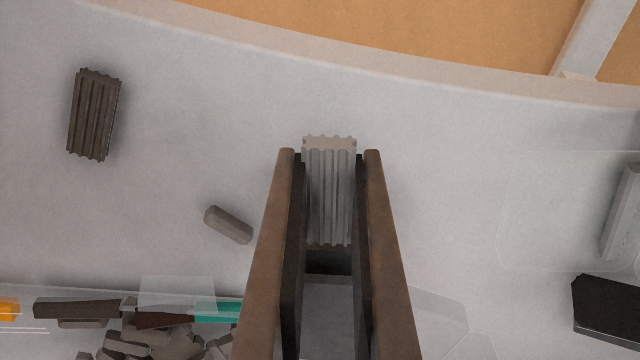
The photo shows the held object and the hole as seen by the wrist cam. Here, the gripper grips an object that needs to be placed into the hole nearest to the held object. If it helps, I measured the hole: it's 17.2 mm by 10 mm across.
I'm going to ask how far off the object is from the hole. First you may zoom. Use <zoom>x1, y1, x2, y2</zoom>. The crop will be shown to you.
<zoom>230, 80, 460, 310</zoom>
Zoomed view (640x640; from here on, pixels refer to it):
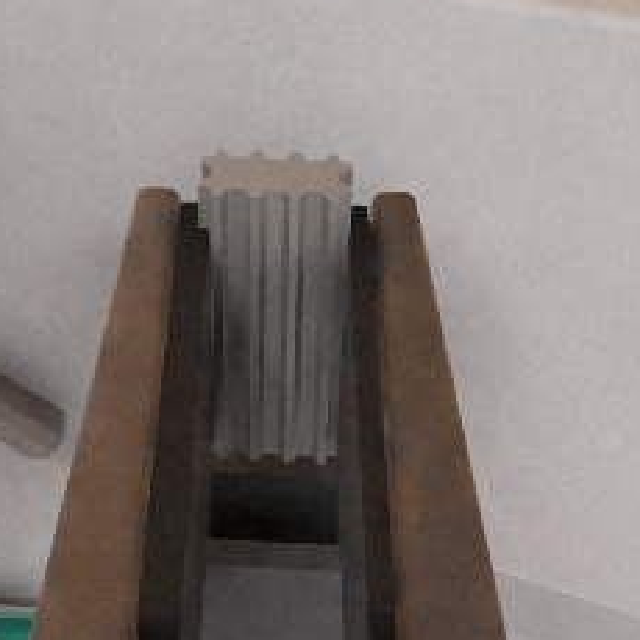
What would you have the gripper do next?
Tilt the object's tail end 4° to the far side, pivoting on its leading end. Shift the object 3.4 mm to the near side. Then slide it straight in.
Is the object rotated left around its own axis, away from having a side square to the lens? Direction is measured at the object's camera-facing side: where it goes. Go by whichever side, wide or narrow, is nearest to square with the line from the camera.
yes
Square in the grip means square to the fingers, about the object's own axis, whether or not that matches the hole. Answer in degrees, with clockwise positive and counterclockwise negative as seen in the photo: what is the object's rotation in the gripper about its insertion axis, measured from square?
+3°
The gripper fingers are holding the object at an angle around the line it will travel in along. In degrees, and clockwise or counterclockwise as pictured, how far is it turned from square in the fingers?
3 degrees, clockwise
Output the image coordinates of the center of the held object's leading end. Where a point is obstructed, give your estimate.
(272,437)
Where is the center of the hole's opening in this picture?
(272,507)
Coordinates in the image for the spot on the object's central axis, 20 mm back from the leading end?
(274,301)
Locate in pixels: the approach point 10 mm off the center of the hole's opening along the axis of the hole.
(272,441)
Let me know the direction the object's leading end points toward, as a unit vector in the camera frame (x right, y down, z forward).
[0.00, 0.74, 0.67]
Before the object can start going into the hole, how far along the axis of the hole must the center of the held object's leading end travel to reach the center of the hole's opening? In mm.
7.3 mm
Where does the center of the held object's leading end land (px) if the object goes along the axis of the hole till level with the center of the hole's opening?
(272,485)
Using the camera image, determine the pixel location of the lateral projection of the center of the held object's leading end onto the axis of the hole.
(272,459)
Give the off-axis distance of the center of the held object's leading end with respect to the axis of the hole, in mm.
3.4
